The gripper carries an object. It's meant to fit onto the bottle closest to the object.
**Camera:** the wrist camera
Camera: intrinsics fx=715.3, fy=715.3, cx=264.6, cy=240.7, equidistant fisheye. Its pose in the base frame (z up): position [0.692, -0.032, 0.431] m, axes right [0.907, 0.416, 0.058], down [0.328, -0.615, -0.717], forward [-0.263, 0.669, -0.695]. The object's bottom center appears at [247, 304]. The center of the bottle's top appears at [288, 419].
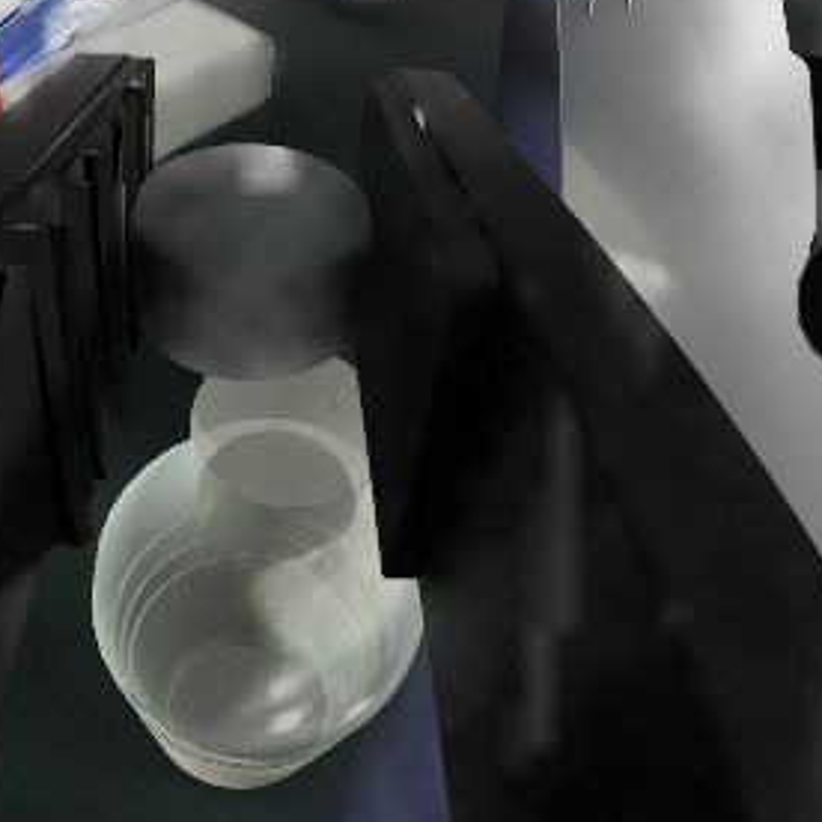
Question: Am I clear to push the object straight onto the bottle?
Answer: No. Swing the object's top 7 degrees nearer to the camera, pivoting on its bottom. Shift the object 6.0 mm to the right and 9.1 mm nearer to the camera. Then guide it straight on.
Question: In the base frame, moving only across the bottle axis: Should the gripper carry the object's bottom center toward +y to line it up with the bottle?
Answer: No
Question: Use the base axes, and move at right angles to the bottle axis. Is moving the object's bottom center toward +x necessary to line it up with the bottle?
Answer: Yes
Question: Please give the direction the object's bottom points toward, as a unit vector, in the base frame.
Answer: [0.06, -0.12, -0.99]
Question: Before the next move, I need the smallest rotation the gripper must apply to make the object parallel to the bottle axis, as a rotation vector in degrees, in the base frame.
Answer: [7, 4, 0]
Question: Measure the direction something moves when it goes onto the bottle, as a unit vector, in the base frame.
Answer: [0.00, 0.00, -1.00]
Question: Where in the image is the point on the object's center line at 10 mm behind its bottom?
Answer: [250, 232]
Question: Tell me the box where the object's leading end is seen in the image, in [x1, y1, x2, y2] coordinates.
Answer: [135, 238, 358, 388]
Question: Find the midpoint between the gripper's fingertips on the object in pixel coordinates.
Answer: [254, 178]
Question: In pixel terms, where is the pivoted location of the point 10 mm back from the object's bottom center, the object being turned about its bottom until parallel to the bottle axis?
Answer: [251, 240]
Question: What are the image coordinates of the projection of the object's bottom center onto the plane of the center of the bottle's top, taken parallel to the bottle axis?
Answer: [244, 350]
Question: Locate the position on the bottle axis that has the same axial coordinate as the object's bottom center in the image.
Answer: [295, 376]
